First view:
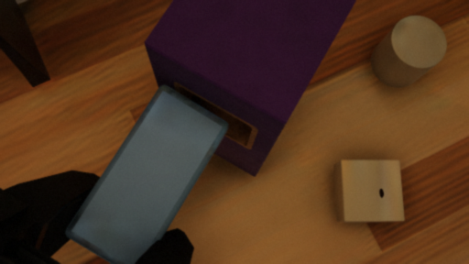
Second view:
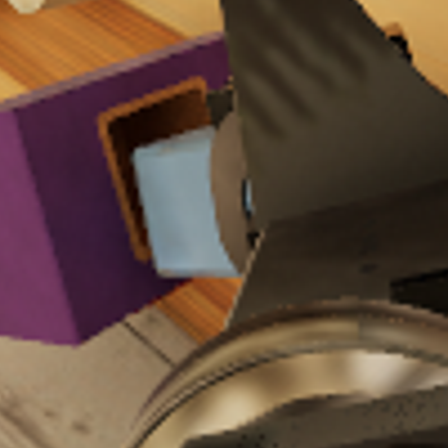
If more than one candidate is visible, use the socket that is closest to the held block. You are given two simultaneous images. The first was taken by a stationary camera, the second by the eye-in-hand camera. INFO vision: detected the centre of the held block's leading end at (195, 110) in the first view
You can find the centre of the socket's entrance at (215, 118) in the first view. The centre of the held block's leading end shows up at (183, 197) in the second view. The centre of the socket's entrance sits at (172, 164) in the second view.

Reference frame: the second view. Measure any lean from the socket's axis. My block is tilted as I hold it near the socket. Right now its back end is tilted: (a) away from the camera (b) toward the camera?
a

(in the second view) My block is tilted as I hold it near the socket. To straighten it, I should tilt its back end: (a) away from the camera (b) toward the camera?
b

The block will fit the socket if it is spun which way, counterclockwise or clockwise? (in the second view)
counterclockwise

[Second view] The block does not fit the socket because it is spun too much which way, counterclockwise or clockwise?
clockwise

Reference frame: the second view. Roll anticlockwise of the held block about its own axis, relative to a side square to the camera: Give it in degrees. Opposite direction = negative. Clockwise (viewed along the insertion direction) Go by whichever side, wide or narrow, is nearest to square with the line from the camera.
+12

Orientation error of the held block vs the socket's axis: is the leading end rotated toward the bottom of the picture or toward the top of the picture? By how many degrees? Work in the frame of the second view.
0 deg
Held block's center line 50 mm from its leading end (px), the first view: (122, 227)
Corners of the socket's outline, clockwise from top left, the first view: (178, 85), (252, 127), (246, 146), (183, 110)
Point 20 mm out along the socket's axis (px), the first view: (187, 163)
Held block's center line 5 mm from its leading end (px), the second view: (198, 196)
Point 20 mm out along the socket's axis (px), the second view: (233, 158)
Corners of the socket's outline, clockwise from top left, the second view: (105, 121), (199, 85), (233, 202), (142, 252)
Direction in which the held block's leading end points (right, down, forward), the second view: [-0.72, 0.20, 0.66]
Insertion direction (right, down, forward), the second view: [-0.68, 0.20, 0.71]
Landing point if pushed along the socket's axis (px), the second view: (180, 197)
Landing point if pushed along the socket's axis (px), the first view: (197, 107)

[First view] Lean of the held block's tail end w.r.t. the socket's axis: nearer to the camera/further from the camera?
Further
